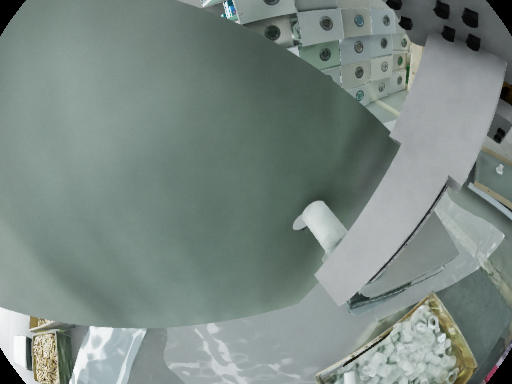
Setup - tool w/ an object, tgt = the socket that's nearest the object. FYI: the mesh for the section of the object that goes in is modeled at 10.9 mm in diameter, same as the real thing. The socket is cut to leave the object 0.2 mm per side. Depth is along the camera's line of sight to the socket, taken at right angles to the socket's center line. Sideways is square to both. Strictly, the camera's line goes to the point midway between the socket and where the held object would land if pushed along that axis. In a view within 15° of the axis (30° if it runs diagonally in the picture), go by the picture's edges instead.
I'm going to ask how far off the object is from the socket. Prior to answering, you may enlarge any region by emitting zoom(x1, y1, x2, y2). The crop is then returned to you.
zoom(270, 150, 390, 270)
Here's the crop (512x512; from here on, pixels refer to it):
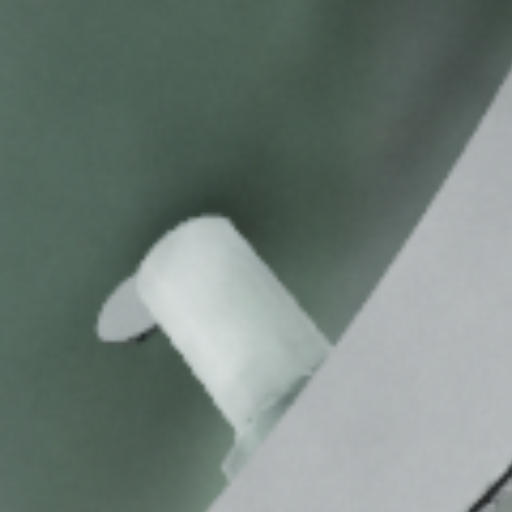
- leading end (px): (180, 253)
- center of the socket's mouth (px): (144, 305)
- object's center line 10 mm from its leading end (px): (241, 332)
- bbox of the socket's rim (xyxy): [96, 261, 190, 346]
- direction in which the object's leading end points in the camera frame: [-0.41, -0.66, 0.63]
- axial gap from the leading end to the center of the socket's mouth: 2 mm
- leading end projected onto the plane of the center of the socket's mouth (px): (169, 241)

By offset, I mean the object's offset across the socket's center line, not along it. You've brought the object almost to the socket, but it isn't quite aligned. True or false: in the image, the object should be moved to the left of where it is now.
True

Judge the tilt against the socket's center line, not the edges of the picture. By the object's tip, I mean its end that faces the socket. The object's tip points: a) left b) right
b

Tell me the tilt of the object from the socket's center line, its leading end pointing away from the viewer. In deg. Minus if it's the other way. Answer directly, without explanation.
-8

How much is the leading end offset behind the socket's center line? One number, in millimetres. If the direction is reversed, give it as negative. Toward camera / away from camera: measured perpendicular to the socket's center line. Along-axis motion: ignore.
-5

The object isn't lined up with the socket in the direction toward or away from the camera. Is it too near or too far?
Too near
